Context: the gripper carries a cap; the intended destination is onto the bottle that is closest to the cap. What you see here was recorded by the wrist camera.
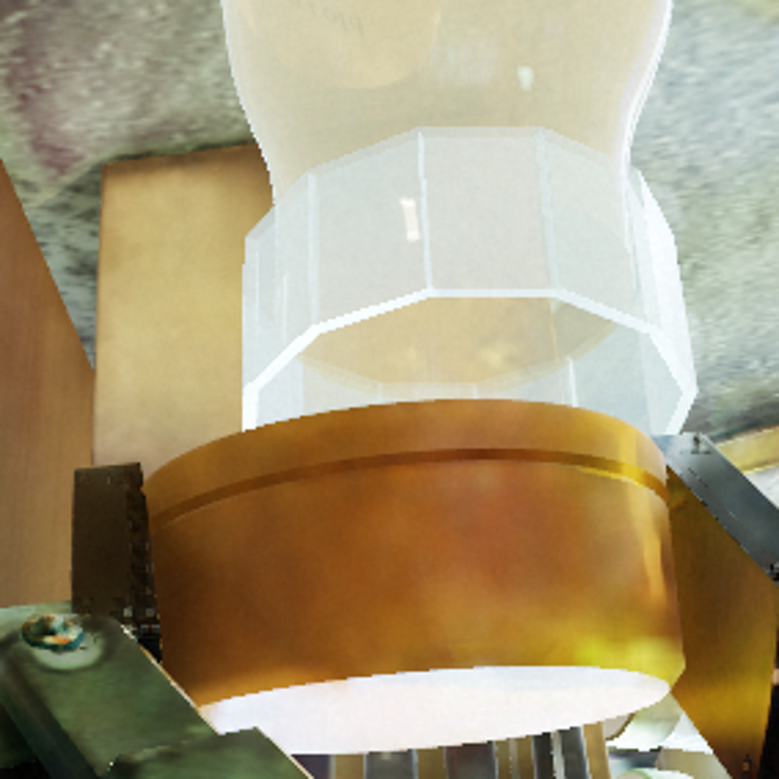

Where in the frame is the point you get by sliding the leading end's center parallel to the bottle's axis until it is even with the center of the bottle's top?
(385, 411)
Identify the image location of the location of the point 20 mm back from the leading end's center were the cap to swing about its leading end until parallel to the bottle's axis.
(398, 666)
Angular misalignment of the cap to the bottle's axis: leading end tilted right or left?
left
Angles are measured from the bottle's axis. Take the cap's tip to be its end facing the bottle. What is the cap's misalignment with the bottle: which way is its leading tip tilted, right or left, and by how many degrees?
Left, 2.0 degrees
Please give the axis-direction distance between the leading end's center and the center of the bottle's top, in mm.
9.7 mm
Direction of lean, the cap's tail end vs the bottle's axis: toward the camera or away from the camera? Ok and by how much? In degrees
away, 13.0°
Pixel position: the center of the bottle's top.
(460, 424)
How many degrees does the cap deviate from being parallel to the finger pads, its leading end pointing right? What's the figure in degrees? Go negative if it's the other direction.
+0.9
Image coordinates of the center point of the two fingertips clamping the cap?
(375, 518)
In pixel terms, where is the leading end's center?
(389, 489)
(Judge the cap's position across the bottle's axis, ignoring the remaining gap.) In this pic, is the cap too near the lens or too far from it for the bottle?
Too near
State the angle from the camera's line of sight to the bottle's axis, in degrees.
57.5°
